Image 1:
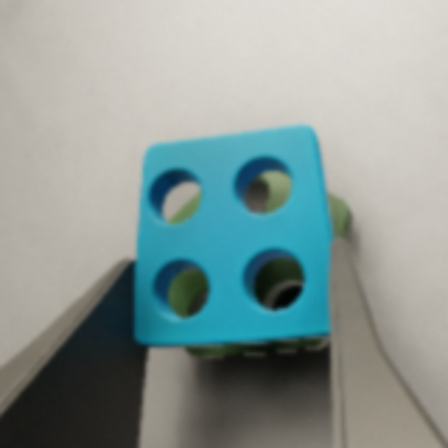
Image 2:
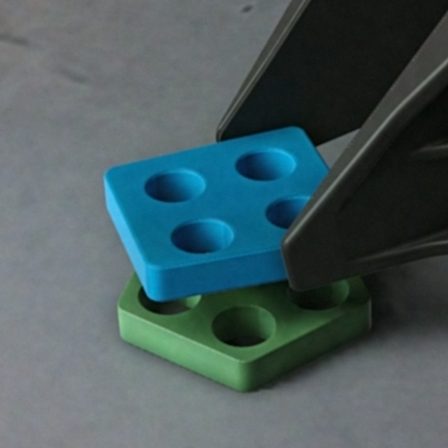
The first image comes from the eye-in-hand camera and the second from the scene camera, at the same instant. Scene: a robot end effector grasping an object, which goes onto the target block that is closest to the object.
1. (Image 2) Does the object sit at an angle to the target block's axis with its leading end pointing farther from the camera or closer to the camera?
Closer

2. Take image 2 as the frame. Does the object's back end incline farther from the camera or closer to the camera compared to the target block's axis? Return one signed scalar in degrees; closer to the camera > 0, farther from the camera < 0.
-4

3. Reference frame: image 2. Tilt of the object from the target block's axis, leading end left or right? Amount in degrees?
0°

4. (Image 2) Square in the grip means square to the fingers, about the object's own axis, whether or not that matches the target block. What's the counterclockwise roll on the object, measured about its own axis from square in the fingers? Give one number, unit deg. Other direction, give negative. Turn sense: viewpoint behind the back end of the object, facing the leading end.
0
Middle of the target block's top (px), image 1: [246, 258]
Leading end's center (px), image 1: [237, 241]
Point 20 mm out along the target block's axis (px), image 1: [215, 241]
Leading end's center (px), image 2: [231, 232]
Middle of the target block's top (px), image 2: [244, 277]
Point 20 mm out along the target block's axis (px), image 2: [240, 201]
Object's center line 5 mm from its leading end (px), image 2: [230, 212]
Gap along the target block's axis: 11.1 mm
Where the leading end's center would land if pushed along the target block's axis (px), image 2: [234, 274]
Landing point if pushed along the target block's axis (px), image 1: [253, 251]
